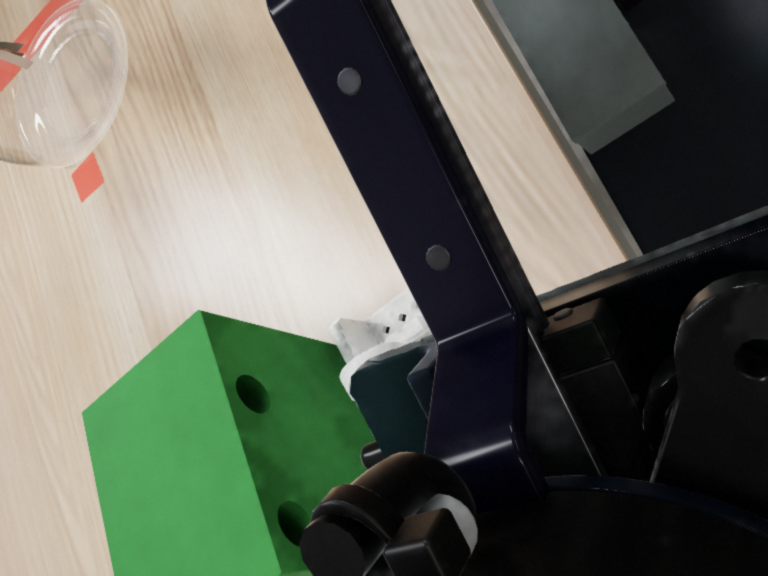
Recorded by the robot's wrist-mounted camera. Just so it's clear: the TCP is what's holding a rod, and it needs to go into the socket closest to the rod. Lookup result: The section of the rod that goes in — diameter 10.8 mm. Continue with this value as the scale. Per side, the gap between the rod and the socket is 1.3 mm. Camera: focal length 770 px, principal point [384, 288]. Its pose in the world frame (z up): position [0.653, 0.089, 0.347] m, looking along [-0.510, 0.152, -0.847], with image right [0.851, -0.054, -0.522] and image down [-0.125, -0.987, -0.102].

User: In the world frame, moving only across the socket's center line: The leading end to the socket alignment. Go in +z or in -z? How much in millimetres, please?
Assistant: 2.0 mm +z
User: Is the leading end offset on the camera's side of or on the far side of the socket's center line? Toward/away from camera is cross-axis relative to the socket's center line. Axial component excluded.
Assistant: Far side
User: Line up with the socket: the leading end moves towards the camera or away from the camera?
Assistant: Towards
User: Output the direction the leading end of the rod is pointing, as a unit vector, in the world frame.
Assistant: [-0.97, -0.26, 0.03]
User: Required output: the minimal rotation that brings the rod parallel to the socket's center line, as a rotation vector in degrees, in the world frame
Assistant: [1, -2, 13]
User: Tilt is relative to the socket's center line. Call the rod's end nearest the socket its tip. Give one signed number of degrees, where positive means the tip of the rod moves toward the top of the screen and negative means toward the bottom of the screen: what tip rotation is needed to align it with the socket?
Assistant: -13
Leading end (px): [364, 459]
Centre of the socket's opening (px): [296, 523]
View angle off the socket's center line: 53°
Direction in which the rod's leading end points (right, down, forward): [-0.83, 0.37, 0.43]
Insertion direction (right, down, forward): [-0.73, 0.57, 0.38]
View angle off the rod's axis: 59°
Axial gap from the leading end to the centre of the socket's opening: 27.1 mm
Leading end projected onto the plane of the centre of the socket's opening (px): [294, 507]
